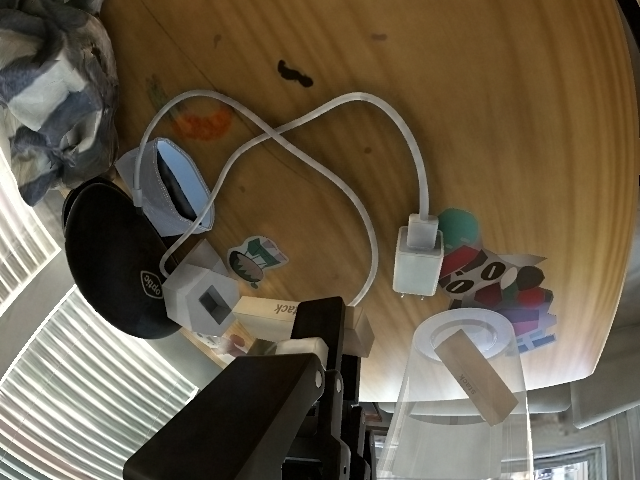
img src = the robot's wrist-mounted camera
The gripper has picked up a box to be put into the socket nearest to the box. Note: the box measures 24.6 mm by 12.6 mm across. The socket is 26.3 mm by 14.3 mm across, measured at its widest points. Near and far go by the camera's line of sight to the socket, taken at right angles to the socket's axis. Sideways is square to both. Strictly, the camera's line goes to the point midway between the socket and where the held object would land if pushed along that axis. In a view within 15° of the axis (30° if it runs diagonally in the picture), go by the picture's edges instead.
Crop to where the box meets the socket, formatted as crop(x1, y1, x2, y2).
crop(170, 230, 420, 480)
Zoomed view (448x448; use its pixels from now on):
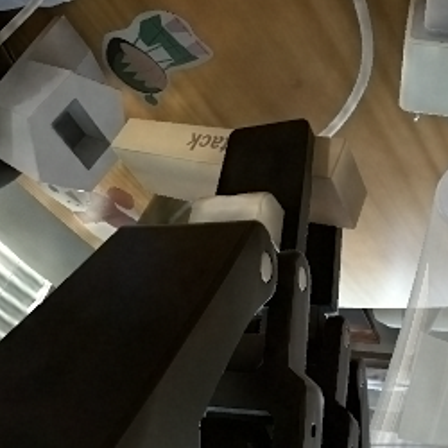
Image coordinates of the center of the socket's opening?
(81, 135)
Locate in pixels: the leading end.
(138, 155)
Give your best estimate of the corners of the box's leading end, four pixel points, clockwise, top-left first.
(129, 117), (164, 164), (146, 192), (108, 145)
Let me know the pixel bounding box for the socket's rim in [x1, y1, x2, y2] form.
[50, 96, 111, 171]
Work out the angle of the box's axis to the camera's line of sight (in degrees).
46
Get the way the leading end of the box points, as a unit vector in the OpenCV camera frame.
[-0.86, 0.04, 0.52]
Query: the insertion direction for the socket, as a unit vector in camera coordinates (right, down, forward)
[-0.80, -0.06, 0.59]
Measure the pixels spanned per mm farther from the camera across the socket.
2.1
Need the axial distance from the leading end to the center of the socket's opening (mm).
31
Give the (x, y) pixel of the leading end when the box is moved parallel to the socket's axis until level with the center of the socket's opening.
(86, 135)
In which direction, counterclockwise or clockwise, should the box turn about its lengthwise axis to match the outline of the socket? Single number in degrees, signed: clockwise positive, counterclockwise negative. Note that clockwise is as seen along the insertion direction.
0
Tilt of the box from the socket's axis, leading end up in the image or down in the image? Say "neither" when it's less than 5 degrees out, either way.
Down
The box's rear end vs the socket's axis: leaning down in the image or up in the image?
Up
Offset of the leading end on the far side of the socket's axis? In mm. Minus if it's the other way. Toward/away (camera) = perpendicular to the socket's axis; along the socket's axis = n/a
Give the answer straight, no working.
2
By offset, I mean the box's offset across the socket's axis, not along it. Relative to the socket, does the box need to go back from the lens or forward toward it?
Forward toward the lens, 2 mm.
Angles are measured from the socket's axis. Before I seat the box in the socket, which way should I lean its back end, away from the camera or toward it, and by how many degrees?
Toward the camera, by 2 degrees.
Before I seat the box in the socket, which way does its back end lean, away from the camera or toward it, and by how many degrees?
Away from the camera, by 2 degrees.
